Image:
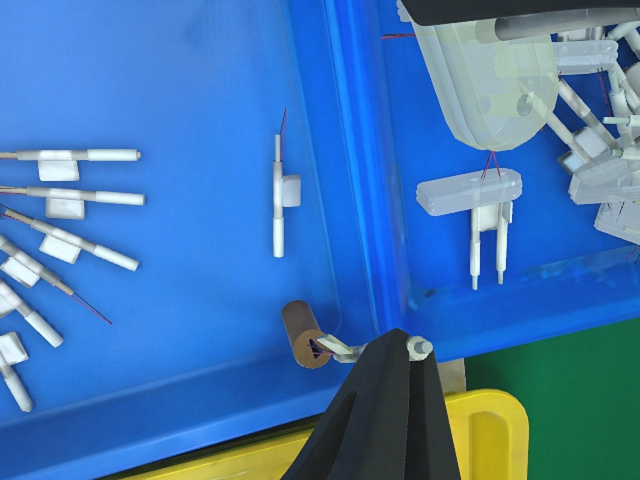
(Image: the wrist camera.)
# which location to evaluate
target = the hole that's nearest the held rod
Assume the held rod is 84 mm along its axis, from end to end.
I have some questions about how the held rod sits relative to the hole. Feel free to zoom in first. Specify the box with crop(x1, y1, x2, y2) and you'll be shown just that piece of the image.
crop(260, 310, 360, 410)
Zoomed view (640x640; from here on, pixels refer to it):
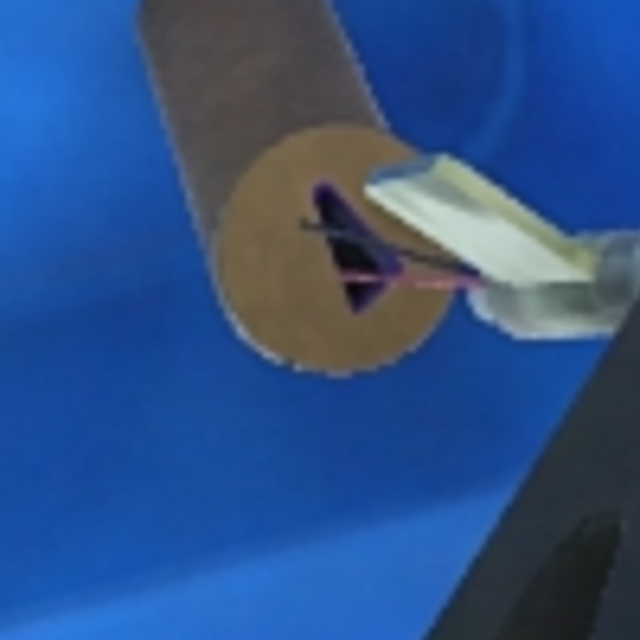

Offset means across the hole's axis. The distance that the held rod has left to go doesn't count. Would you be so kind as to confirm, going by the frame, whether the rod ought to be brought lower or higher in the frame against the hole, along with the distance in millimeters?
Higher, 1.0 mm

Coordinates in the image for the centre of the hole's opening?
[340, 247]

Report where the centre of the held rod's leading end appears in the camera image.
[319, 250]

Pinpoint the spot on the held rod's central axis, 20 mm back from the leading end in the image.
[423, 233]

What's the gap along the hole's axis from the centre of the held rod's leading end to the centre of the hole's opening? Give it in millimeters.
Unclear when looking along the axis: about 18 to 39 mm. A look from the side would help.

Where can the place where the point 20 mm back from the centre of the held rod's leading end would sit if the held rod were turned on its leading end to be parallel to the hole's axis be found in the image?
[340, 238]

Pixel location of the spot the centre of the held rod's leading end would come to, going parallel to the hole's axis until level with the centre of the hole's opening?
[298, 263]
